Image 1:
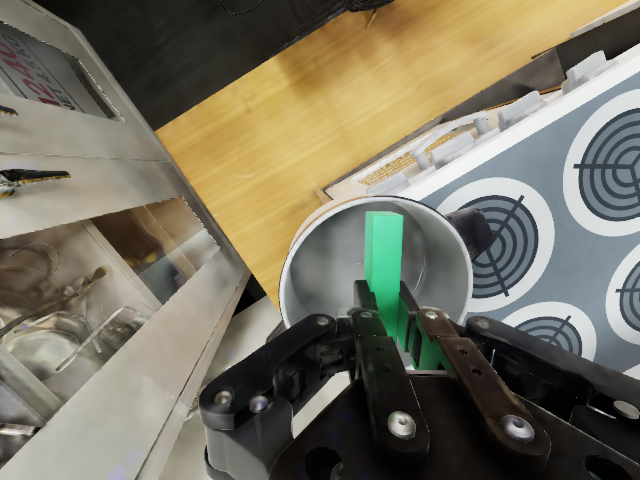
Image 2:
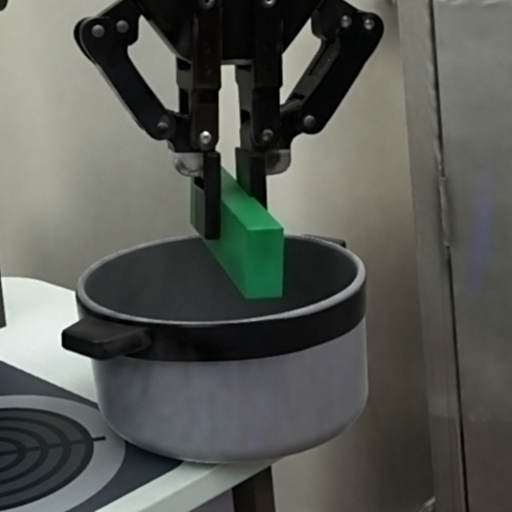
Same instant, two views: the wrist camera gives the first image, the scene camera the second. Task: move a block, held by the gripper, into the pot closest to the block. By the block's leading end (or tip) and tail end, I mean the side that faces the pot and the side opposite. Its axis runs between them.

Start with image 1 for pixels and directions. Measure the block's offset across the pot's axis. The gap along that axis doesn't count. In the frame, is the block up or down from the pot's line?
It's up from the line in the frame.

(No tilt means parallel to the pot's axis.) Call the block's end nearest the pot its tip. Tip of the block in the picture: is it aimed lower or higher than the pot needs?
lower

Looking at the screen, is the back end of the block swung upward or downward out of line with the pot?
upward

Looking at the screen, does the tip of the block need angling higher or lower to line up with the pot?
Higher

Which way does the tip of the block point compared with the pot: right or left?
Right

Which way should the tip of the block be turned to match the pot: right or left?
Left

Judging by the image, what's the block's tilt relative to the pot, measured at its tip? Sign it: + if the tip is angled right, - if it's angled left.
5°

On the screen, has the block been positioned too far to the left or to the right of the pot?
It has been positioned too far to the left.

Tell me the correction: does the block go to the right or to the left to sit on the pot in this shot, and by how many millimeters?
To the right, 4.7 millimeters
